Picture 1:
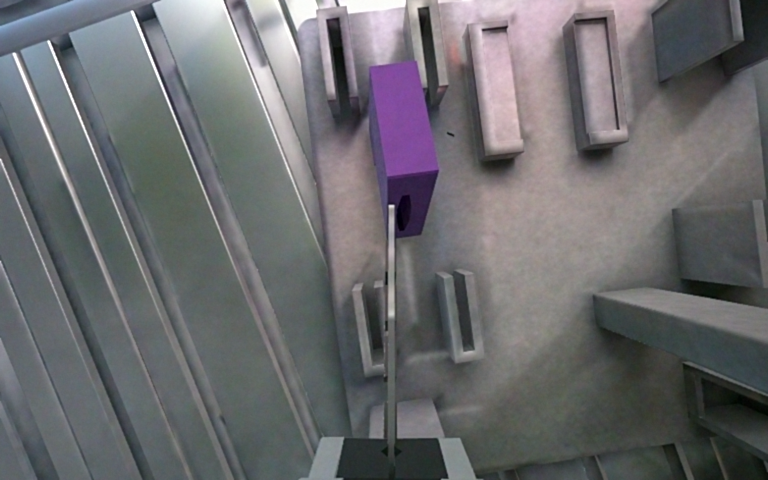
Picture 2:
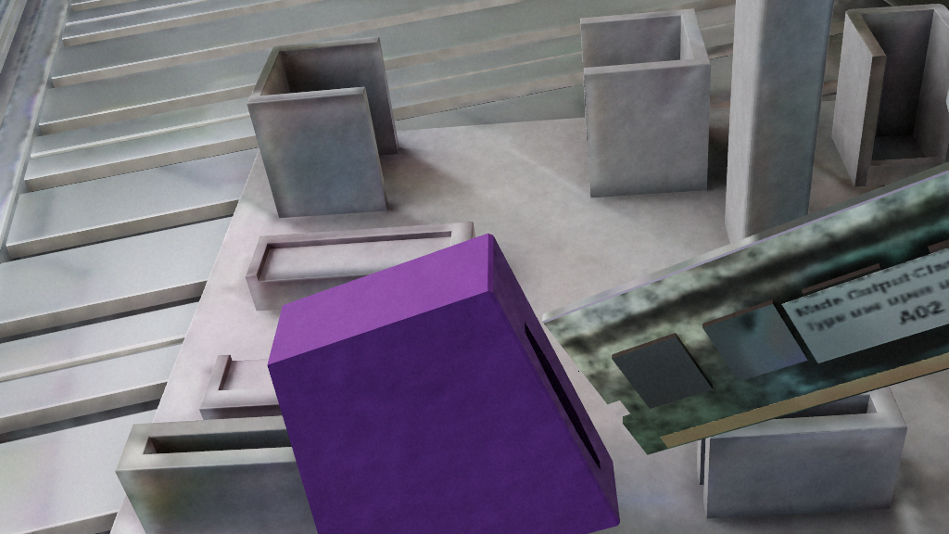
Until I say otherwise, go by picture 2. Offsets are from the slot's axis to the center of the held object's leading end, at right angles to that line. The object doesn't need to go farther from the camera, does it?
Yes, it does.
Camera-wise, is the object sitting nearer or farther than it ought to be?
nearer
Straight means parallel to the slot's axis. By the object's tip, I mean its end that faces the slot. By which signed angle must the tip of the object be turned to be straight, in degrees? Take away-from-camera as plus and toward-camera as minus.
-13°
